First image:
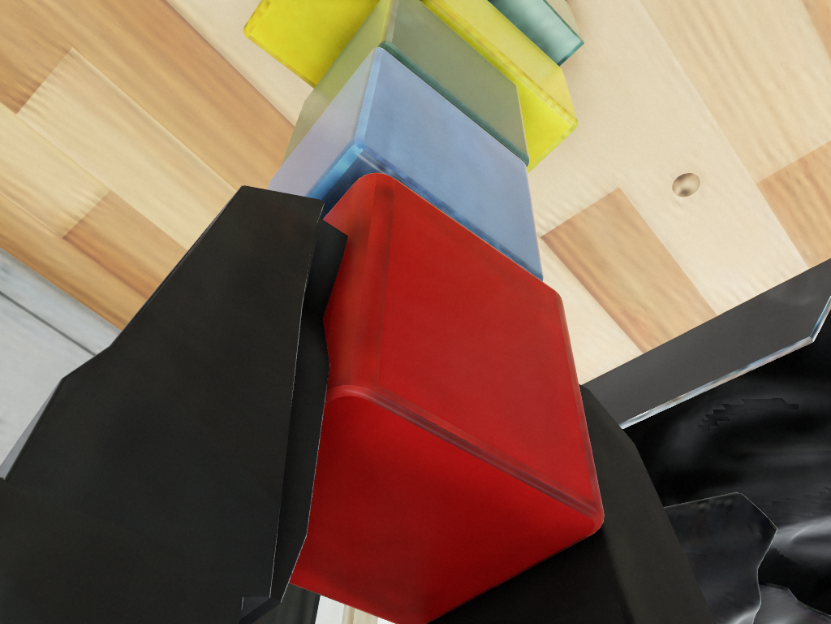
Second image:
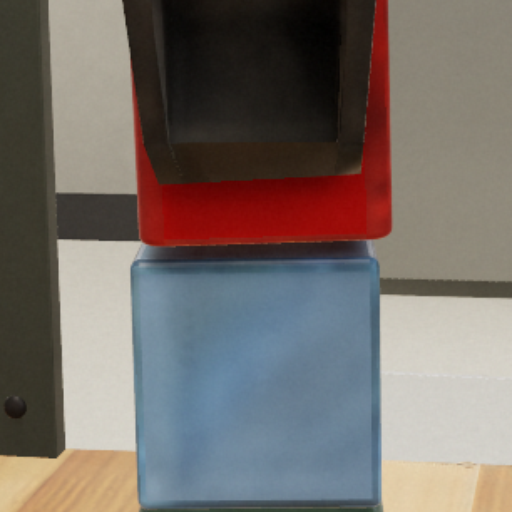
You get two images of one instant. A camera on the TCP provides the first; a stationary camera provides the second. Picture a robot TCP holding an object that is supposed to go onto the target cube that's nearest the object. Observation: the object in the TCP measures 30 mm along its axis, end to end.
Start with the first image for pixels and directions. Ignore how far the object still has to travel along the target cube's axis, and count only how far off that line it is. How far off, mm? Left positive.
-2.6 mm
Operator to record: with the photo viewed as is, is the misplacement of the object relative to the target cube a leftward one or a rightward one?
Rightward
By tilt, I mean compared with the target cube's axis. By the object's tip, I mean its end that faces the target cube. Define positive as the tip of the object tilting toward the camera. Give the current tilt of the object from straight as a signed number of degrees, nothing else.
2
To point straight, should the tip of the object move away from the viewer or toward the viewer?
away
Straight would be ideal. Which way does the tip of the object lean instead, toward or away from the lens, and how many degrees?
Toward the lens, 2°
